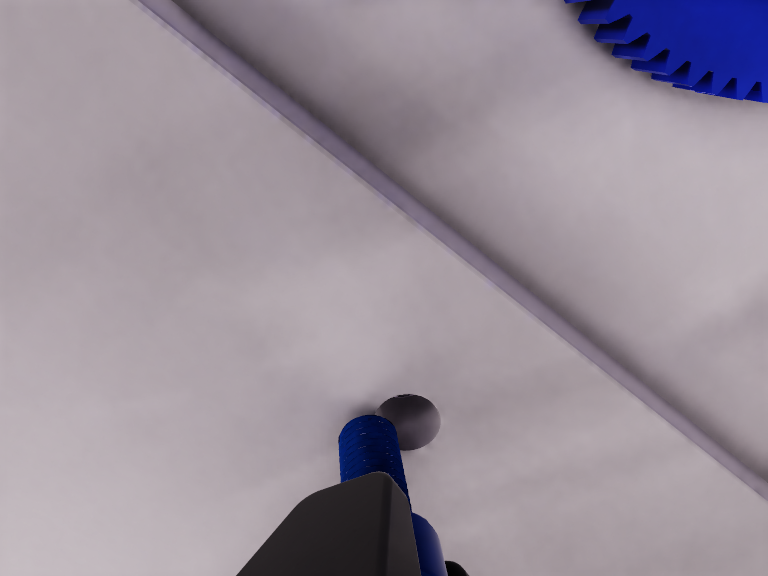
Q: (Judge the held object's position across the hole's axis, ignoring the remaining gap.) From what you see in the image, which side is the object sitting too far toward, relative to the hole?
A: The left
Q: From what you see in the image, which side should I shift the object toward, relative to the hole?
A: The right
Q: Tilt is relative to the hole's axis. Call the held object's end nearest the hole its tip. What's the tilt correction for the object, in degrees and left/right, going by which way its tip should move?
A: 4° right
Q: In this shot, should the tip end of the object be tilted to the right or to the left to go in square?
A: It should be tilted to the right.
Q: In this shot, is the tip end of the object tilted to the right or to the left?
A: It's tilted to the left.
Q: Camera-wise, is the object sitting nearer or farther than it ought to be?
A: farther
